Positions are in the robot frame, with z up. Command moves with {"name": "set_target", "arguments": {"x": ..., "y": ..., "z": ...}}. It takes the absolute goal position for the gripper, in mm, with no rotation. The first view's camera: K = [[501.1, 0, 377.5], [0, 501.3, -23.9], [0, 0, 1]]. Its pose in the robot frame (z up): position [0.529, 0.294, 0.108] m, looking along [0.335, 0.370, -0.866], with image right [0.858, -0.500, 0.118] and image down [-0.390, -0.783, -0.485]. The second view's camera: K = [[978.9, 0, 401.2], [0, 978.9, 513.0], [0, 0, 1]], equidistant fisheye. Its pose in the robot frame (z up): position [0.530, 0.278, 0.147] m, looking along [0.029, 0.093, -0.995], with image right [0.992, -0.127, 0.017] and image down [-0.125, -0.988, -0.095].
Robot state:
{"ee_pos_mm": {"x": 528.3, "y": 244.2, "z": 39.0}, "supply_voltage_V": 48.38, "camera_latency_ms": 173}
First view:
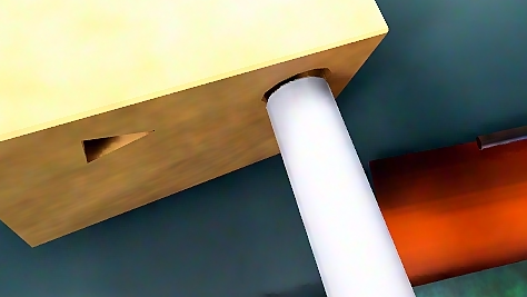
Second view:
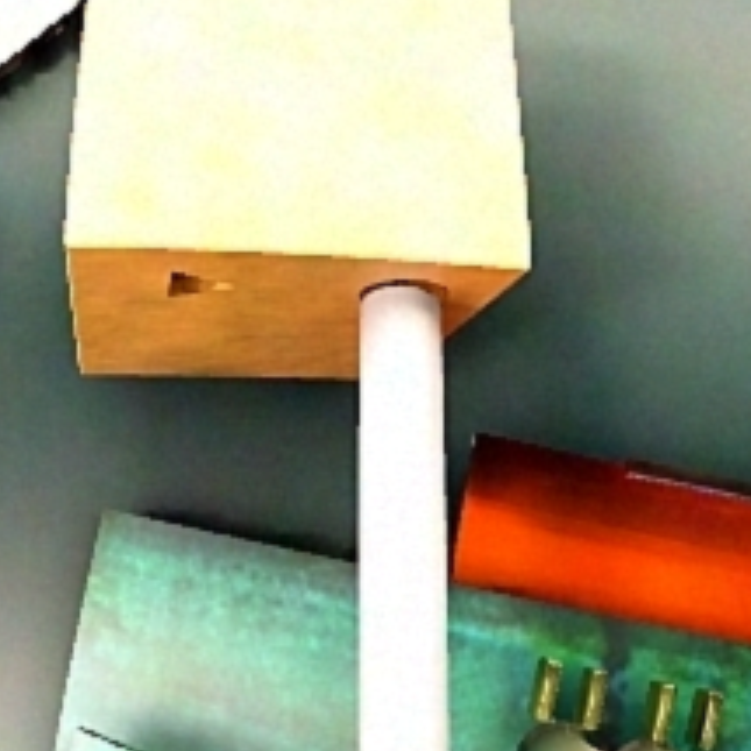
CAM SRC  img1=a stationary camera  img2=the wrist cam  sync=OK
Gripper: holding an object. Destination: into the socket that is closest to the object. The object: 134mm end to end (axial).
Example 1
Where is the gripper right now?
{"x": 528.3, "y": 244.2, "z": 39.0}
